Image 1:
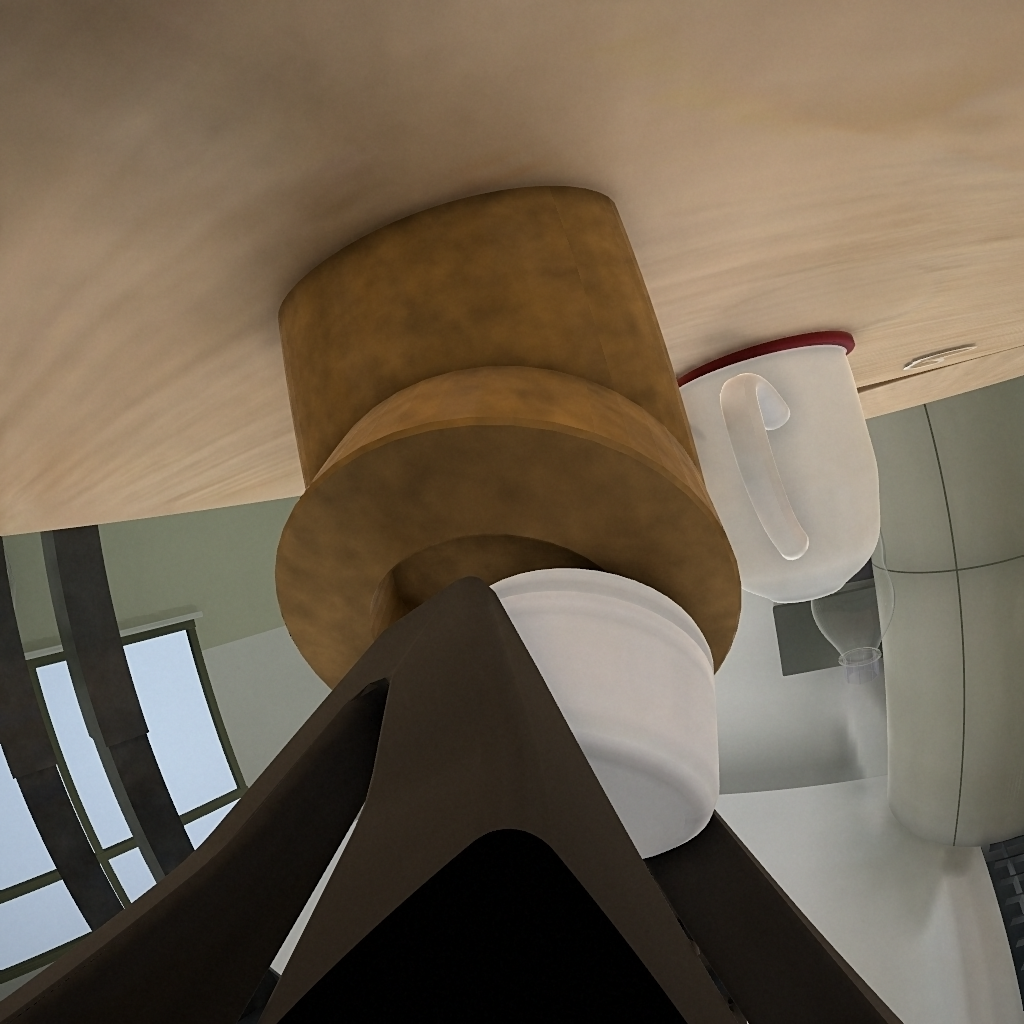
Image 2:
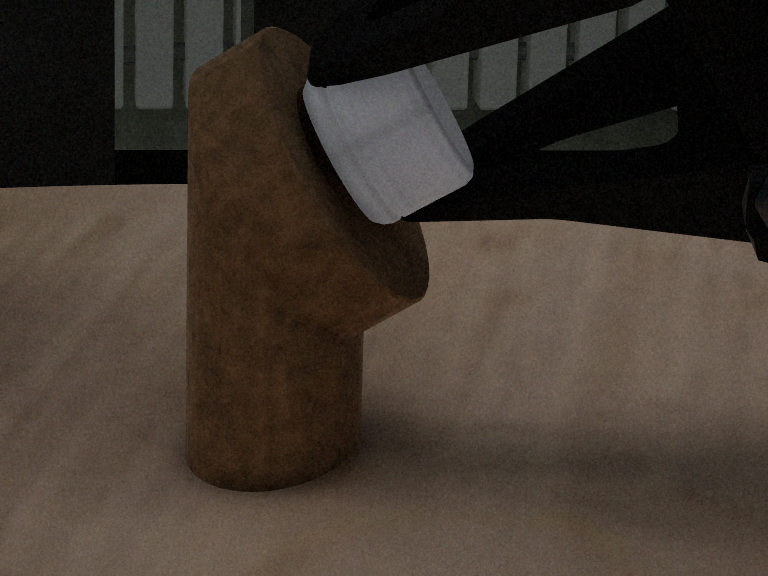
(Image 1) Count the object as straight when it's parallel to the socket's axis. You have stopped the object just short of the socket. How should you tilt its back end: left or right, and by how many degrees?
Right, 8.5°

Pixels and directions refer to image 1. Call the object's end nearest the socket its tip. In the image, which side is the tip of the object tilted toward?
Right

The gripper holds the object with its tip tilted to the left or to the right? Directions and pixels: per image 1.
The tip is tilted to the right.

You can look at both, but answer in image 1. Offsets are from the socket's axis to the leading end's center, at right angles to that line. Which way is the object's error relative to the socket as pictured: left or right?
Right
